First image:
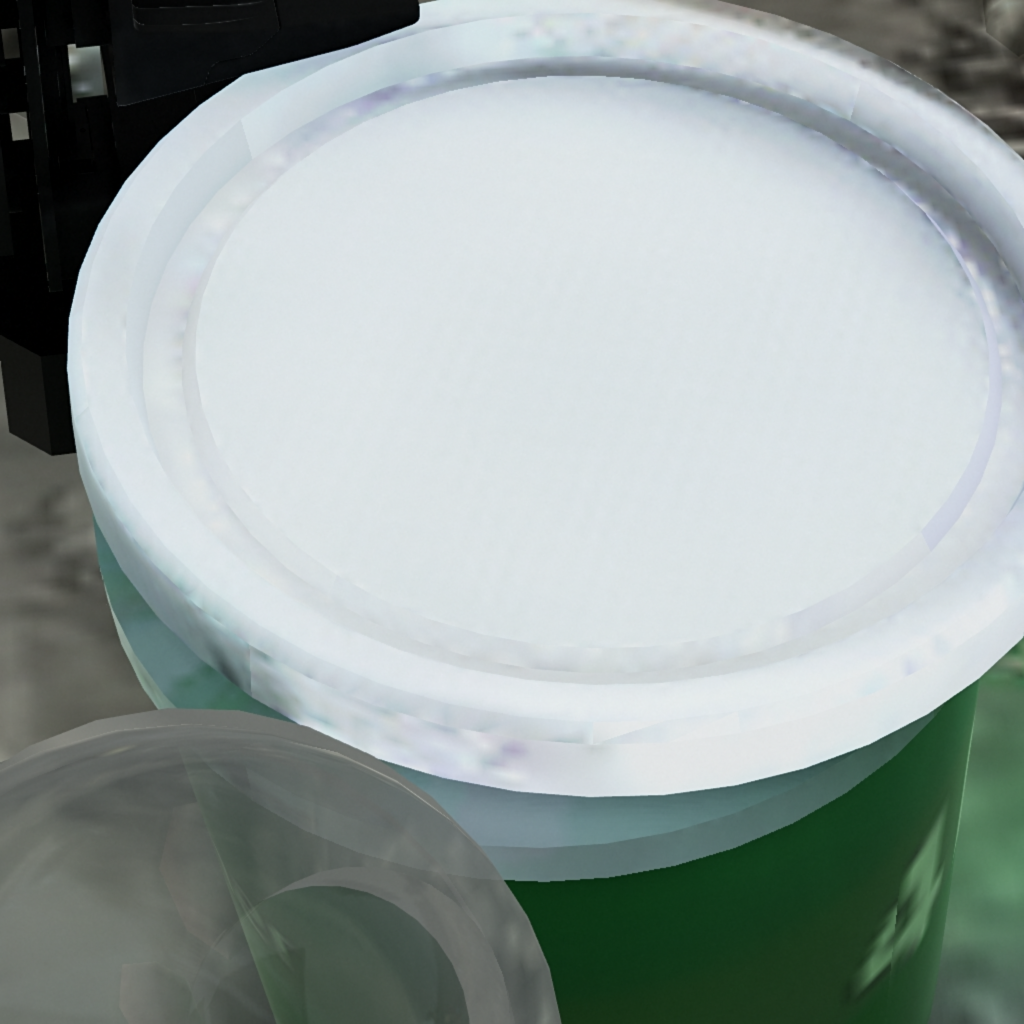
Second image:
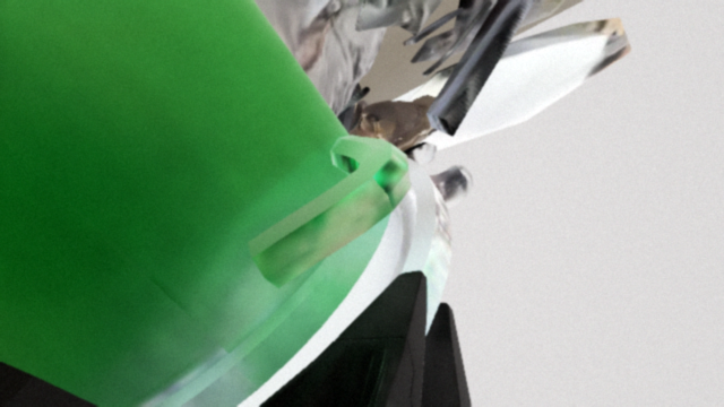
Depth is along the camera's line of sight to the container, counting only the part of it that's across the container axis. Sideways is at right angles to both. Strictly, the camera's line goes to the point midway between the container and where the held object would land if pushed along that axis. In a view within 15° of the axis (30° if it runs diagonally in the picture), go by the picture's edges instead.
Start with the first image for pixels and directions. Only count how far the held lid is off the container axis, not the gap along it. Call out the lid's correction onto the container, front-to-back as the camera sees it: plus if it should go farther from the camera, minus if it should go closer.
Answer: -7 mm

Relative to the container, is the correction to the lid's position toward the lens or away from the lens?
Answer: Toward the lens

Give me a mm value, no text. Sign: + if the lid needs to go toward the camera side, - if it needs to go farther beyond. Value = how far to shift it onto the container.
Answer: 7

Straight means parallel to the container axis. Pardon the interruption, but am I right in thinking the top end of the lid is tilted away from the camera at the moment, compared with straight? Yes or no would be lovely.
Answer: Yes

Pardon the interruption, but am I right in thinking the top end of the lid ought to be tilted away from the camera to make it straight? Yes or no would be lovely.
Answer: No

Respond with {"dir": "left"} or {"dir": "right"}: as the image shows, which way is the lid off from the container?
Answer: {"dir": "right"}

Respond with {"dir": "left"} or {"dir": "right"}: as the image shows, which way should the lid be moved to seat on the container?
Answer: {"dir": "left"}

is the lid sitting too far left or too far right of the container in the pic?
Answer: too far right

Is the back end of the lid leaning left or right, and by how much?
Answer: Right, 6°

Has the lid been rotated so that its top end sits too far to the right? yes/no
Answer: yes

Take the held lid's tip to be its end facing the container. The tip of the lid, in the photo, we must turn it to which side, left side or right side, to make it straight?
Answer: right
